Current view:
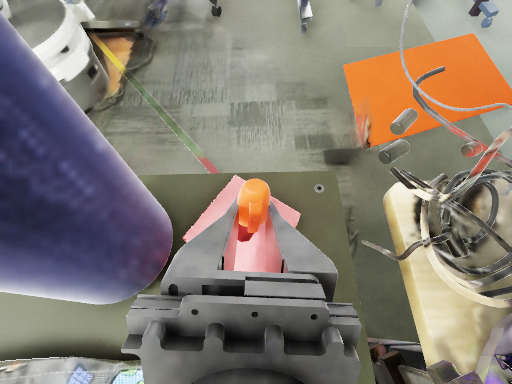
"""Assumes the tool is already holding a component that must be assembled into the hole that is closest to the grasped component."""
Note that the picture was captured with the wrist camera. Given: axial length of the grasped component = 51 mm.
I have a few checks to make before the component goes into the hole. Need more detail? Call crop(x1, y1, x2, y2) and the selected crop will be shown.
crop(210, 150, 310, 250)
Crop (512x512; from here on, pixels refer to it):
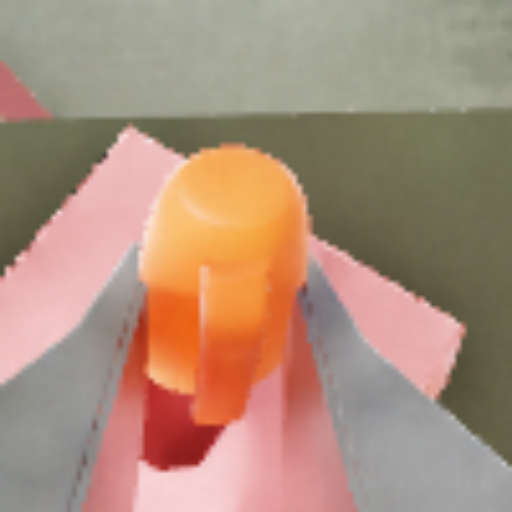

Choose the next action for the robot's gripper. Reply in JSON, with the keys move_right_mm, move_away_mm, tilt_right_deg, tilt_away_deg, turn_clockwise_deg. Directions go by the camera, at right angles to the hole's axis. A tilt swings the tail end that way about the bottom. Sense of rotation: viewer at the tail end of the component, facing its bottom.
{"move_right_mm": -6.9, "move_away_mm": -2.4, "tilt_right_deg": -4, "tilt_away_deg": 3, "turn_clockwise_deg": 0}
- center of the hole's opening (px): (170, 386)
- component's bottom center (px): (212, 348)
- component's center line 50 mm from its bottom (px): (235, 193)
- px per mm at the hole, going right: 6.8
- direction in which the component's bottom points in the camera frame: [-0.07, 0.43, 0.90]
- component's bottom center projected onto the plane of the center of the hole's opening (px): (214, 365)
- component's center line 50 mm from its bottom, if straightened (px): (198, 179)
